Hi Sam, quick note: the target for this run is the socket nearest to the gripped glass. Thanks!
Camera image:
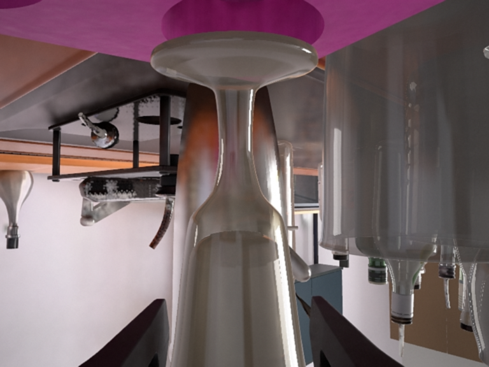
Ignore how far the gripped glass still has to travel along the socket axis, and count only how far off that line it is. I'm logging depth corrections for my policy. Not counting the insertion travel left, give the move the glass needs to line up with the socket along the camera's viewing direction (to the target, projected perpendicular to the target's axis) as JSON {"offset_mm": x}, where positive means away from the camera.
{"offset_mm": 5}
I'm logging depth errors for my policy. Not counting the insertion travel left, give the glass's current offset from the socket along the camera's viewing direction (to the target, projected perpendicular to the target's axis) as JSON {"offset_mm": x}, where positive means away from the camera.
{"offset_mm": -5}
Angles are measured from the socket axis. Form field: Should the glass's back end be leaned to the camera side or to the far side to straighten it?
The back end should be leaned 6° to the camera side.
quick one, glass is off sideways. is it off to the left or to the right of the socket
to the left
